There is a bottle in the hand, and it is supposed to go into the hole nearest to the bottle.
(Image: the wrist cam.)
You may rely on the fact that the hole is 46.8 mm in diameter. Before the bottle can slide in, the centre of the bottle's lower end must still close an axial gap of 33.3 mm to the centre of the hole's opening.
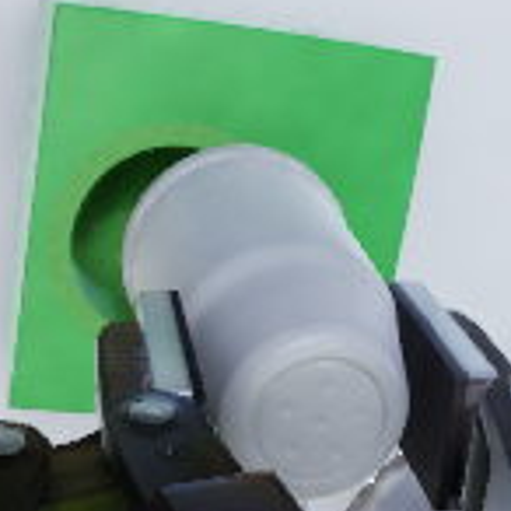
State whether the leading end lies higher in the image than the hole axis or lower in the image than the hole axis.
Higher

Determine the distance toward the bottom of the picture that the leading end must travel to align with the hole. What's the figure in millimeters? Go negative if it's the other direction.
7.8

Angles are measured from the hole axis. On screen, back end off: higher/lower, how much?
Lower, 2°

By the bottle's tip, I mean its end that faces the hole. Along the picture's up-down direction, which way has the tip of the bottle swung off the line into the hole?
Upward
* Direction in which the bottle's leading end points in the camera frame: [0.01, -0.33, 0.95]
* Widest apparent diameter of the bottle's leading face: 226 px
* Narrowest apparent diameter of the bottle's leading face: 210 px

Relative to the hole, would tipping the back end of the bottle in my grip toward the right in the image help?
Yes

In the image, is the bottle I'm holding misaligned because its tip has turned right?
Yes
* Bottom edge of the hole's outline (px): (166, 338)
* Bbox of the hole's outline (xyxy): [70, 146, 267, 337]
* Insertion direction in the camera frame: [-0.07, -0.30, 0.95]
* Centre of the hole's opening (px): (170, 244)
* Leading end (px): (234, 254)
